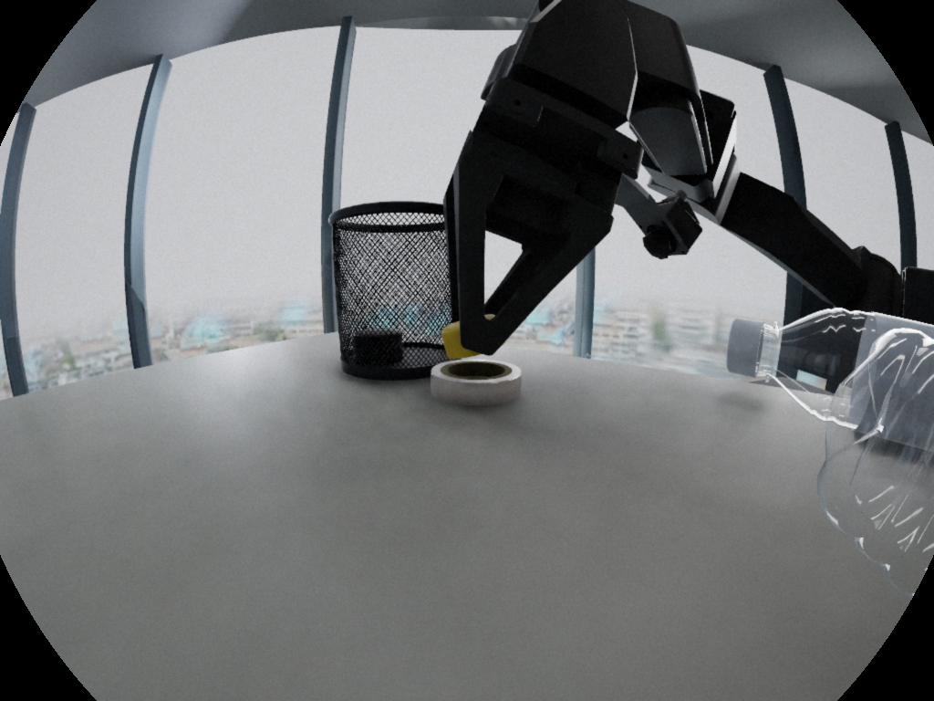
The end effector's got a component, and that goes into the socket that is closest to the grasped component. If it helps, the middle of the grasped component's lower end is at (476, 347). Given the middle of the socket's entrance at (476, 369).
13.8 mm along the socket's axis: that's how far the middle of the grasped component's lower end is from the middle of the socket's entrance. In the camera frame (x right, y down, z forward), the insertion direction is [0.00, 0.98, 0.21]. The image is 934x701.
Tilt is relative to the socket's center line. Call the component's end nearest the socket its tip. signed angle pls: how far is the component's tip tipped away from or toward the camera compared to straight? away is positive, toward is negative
+2°

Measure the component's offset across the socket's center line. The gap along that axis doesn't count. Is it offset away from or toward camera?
Toward

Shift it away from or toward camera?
Away

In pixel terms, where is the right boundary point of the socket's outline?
(505, 369)

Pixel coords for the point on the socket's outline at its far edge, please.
(476, 362)

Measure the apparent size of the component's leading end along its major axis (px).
61

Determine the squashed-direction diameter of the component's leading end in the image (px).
14

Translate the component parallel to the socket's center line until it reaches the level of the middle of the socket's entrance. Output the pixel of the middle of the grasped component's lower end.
(476, 375)

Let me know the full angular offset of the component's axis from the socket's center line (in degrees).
15
